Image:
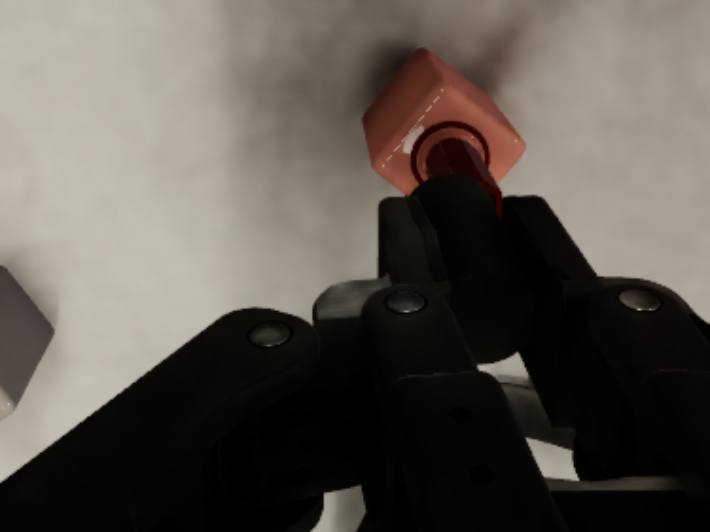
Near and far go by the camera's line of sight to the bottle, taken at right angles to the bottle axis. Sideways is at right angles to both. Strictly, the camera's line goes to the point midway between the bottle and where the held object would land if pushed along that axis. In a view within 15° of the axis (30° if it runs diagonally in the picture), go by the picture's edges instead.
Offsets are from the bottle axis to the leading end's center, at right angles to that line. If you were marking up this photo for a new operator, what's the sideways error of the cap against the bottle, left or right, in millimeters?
Left, 4.8 mm

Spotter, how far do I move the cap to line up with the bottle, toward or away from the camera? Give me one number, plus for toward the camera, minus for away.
-6.1 mm

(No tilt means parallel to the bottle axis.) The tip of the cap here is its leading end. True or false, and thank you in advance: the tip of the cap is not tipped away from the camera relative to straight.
True

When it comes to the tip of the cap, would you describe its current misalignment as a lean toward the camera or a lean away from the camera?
Toward

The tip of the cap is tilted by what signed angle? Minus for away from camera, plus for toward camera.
+7°
